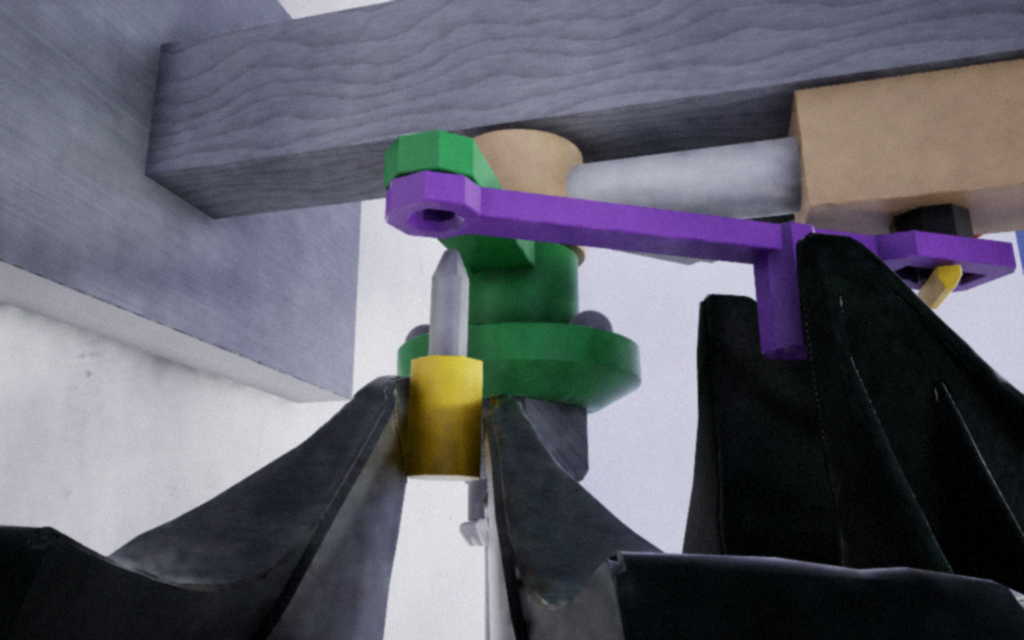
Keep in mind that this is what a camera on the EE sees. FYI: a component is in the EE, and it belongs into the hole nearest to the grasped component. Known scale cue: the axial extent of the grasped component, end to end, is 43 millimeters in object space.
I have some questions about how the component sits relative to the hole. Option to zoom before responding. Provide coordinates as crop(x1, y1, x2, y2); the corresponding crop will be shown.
crop(350, 170, 570, 390)
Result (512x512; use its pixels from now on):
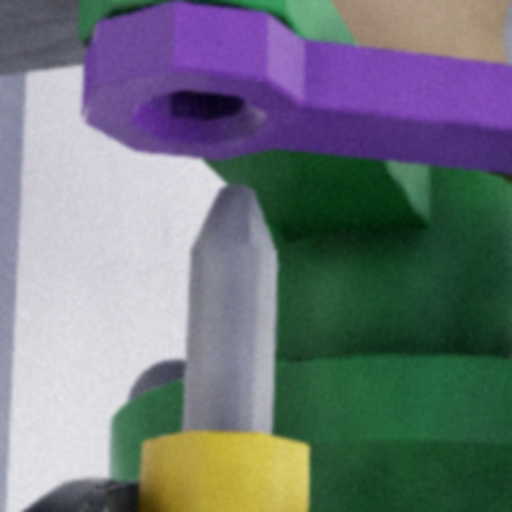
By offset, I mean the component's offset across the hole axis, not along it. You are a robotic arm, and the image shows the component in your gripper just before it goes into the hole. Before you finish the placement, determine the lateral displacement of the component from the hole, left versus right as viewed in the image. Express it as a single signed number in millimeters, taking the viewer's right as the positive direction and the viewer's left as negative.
+3.3 mm
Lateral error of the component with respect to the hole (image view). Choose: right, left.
Right
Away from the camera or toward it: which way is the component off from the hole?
away
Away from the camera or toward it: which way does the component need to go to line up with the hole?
toward
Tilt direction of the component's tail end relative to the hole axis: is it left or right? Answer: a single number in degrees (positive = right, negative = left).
-1
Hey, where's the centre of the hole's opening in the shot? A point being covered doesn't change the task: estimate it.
[197, 117]
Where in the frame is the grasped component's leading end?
[236, 188]
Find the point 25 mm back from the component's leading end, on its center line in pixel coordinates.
[225, 485]
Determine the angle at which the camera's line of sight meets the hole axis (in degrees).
68°
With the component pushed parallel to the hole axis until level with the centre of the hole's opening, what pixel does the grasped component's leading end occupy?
[237, 127]
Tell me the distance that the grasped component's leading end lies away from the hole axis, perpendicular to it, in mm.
3.9 mm
